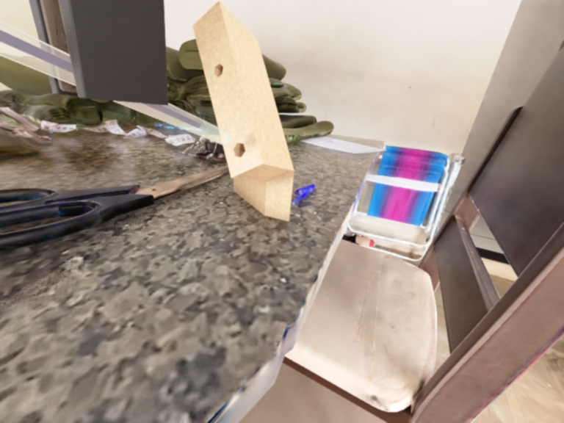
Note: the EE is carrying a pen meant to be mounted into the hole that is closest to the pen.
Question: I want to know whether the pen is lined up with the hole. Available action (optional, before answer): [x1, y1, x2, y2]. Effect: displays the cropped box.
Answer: [170, 100, 270, 200]
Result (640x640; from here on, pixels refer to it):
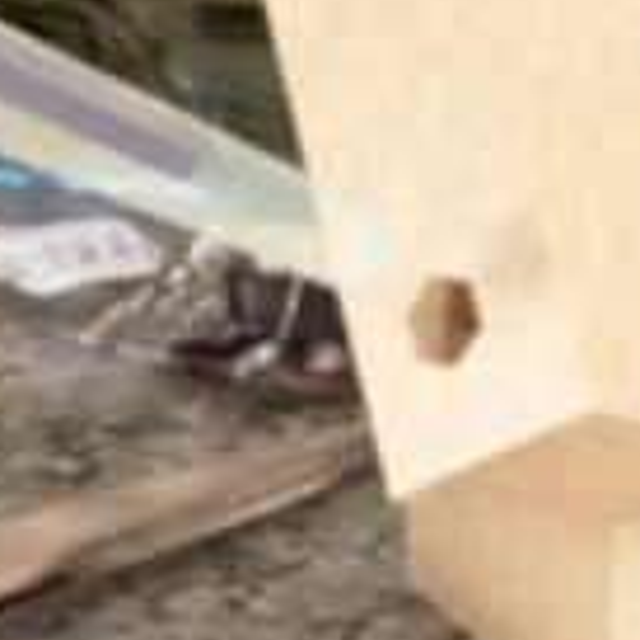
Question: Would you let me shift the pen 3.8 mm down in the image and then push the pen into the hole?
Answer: Not yet. Swing the pen's back end 4.5° down in the image, pivoting on its leading end. Then make that move, and slide it straight in.
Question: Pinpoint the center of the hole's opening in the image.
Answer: (442,321)
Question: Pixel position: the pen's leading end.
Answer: (360,252)
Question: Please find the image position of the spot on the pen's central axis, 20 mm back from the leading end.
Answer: (185,174)
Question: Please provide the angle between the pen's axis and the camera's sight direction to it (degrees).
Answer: 43.4
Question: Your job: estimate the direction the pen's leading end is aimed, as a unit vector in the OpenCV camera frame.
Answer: [0.45, 0.03, 0.89]
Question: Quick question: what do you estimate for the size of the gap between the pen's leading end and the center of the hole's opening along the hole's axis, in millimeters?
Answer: 12.4
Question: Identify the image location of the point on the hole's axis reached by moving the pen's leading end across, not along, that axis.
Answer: (354,296)
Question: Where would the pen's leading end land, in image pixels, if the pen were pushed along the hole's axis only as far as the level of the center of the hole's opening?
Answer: (449,280)
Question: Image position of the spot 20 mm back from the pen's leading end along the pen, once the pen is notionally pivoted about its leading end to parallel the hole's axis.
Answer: (181,195)
